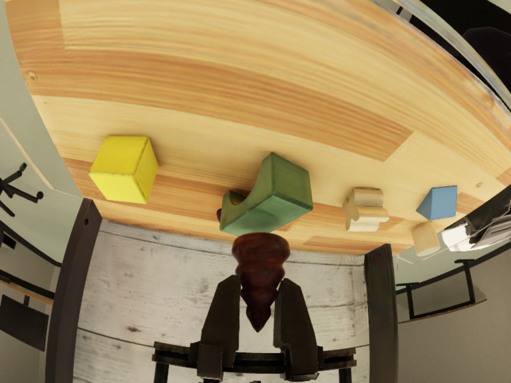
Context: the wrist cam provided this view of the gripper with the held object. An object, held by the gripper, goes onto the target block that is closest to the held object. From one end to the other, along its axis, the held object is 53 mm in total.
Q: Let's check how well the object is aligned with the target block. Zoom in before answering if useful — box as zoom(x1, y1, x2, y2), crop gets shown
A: zoom(160, 153, 390, 383)
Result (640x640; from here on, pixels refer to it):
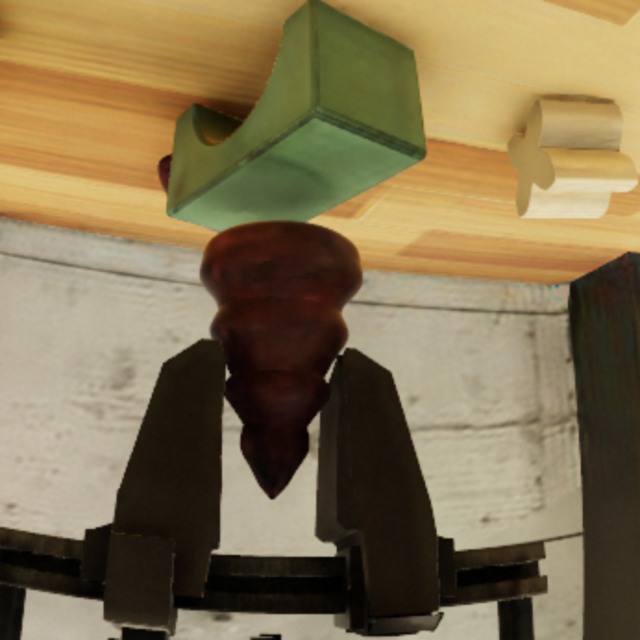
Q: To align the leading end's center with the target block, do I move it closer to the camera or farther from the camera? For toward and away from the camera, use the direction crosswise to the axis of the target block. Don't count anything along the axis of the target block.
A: farther
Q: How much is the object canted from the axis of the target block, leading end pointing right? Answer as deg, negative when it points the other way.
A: 1
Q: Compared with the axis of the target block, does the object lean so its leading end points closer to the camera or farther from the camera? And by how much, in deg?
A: 0°
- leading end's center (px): [282, 243]
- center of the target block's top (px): [284, 192]
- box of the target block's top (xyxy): [162, 111, 431, 246]
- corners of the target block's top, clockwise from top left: [162, 217], [314, 111], [431, 159], [264, 246]
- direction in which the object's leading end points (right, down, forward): [0.04, -0.84, 0.53]
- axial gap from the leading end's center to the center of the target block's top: 12.9 mm
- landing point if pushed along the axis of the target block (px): [283, 187]
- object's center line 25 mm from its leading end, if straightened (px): [279, 360]
